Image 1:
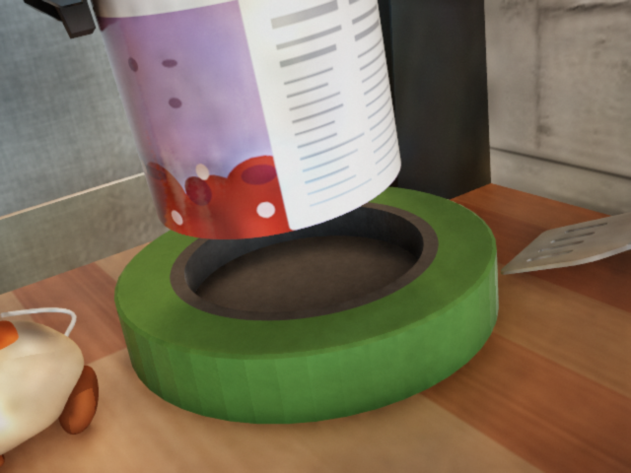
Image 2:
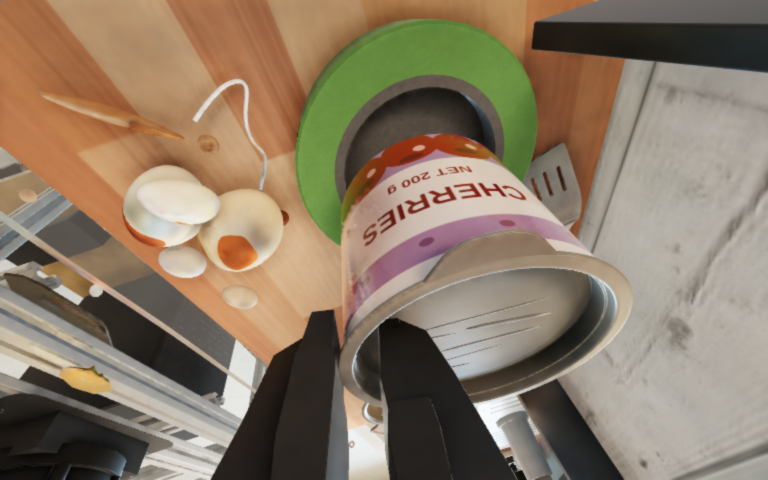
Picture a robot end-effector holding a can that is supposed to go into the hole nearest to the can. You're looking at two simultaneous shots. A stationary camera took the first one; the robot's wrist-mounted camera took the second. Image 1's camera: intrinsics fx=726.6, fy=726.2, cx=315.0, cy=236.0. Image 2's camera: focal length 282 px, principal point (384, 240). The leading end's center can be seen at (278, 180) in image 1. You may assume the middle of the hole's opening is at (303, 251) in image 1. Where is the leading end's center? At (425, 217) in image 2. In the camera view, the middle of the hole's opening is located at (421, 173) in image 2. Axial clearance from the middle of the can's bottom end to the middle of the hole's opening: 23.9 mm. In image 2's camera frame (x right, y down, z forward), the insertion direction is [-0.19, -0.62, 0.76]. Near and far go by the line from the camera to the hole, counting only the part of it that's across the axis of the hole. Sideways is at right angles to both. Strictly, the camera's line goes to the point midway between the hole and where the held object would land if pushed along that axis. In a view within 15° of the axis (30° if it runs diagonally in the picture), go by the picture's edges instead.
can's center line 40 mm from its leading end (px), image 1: (241, 20)
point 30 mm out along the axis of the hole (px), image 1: (287, 146)
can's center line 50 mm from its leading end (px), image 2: (474, 340)
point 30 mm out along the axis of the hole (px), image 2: (447, 211)
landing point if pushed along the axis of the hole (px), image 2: (408, 187)
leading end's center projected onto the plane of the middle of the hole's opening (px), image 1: (291, 264)

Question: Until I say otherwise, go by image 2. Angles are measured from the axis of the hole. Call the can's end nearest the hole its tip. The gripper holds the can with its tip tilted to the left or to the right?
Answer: The tip is tilted to the right.

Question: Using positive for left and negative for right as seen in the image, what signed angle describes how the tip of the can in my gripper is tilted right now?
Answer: -4°

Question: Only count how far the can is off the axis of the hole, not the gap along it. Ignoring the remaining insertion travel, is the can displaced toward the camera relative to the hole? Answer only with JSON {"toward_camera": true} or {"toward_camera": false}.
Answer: {"toward_camera": false}

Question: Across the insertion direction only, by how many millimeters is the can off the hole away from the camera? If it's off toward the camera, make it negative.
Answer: +2.3 mm

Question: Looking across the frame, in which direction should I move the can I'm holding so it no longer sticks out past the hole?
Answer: To the right.

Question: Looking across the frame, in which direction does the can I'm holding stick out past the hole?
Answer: To the left.
